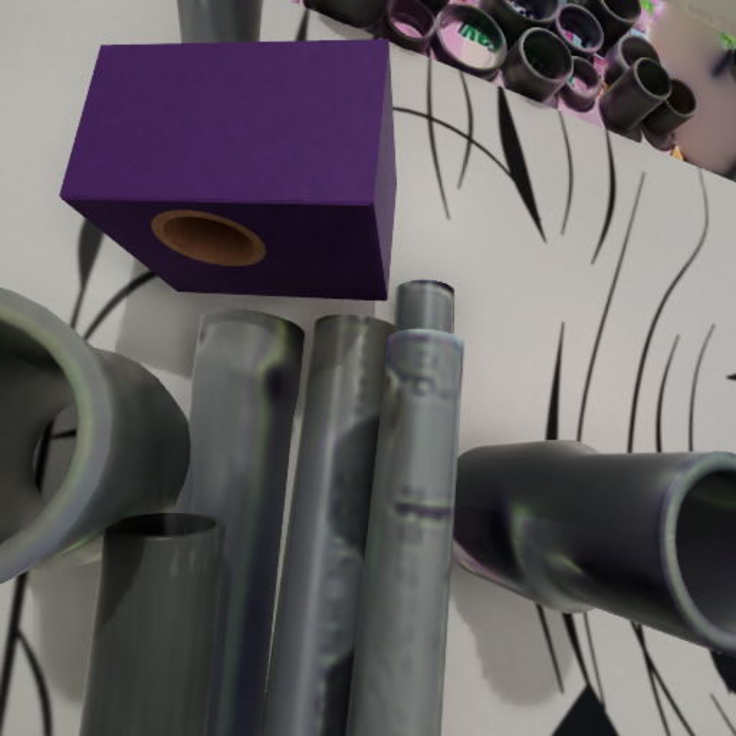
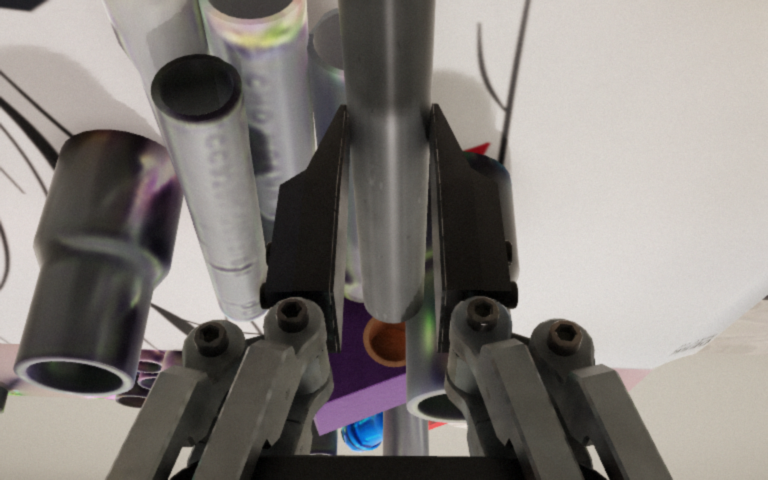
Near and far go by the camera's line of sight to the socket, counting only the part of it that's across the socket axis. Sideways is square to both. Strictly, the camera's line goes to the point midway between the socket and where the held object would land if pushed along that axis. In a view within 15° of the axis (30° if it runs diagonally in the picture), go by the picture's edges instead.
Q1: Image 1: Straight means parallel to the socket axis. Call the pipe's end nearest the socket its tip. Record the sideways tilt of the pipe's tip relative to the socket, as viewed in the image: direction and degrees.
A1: Left, 4°

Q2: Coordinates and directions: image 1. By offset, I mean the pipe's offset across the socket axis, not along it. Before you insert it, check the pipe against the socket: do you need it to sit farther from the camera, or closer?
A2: Farther

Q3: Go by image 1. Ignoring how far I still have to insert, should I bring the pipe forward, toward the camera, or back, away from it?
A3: I should bring it back.

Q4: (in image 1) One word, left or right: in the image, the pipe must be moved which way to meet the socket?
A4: left

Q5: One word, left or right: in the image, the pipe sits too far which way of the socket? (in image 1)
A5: right

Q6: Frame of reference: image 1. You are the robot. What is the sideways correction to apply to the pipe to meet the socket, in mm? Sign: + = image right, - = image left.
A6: -1.7 mm

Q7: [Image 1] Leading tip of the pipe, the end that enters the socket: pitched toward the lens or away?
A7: Toward the lens

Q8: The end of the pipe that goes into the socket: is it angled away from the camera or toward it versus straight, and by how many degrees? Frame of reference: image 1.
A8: Toward the camera, 5°

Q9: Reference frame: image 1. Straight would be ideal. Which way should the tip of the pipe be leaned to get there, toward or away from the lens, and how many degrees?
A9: Away from the lens, 5°
